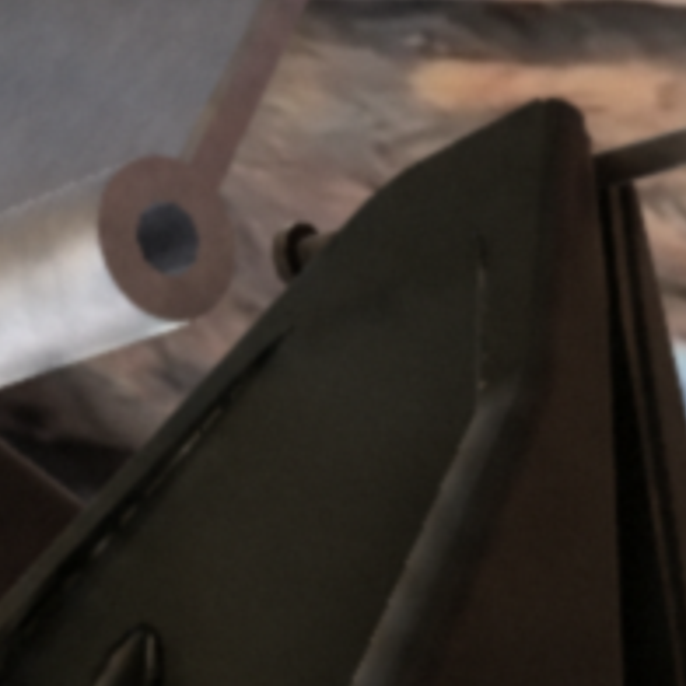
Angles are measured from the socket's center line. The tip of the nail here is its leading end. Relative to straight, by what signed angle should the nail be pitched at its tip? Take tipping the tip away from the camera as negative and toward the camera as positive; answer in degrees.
-10.4°

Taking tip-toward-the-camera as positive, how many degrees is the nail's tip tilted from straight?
10.4 degrees

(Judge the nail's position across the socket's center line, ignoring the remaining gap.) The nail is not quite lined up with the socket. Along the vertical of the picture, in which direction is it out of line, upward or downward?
Downward

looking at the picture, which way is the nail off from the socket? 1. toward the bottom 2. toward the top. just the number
1

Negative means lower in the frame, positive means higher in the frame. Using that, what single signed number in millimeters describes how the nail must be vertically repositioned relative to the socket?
+3.7 mm

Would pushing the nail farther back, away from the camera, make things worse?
No

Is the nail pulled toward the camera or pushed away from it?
pulled
